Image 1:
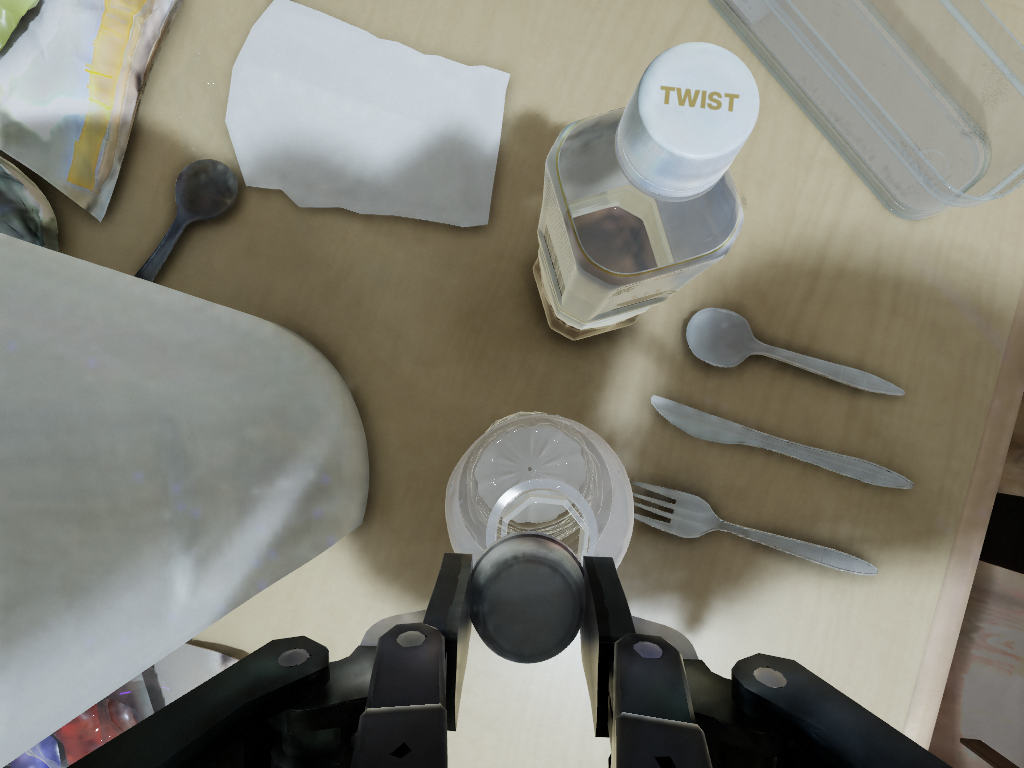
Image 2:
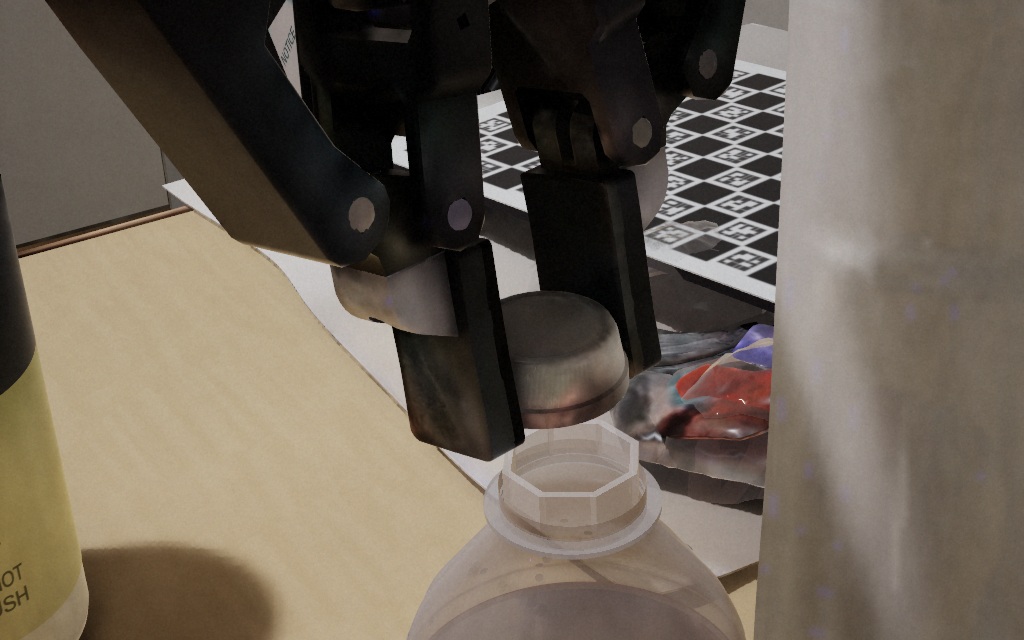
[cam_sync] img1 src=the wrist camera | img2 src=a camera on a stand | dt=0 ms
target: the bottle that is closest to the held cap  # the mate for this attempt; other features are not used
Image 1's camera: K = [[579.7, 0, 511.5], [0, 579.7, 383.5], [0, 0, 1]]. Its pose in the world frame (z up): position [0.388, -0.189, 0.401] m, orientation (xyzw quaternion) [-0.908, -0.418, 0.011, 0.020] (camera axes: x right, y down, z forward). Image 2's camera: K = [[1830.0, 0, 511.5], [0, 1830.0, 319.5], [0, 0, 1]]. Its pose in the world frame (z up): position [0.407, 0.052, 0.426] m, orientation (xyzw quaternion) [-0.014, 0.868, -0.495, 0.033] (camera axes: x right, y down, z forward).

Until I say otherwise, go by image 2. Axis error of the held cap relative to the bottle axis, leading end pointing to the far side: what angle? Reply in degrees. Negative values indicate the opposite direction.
-1
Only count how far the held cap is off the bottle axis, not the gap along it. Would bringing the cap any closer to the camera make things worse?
No
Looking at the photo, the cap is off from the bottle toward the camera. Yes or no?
No
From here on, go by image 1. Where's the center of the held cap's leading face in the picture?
(527, 591)
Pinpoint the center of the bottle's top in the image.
(544, 542)
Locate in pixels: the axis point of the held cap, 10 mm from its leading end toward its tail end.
(528, 606)
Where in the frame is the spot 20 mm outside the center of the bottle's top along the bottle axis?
(548, 561)
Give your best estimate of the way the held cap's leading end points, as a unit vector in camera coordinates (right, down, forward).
[0.00, 0.02, 1.00]
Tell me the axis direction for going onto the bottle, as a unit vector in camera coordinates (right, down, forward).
[0.00, 0.05, 1.00]
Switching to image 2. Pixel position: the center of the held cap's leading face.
(544, 381)
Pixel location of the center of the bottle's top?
(571, 456)
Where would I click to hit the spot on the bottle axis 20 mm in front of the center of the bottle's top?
(568, 357)
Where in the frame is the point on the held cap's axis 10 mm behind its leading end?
(541, 332)
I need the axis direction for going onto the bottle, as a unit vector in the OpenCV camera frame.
[0.04, 0.86, 0.51]
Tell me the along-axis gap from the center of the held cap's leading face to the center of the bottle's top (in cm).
0.9 cm
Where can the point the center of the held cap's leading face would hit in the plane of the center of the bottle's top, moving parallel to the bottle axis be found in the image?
(546, 423)
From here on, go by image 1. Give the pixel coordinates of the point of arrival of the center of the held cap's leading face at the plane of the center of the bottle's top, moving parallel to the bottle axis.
(526, 581)
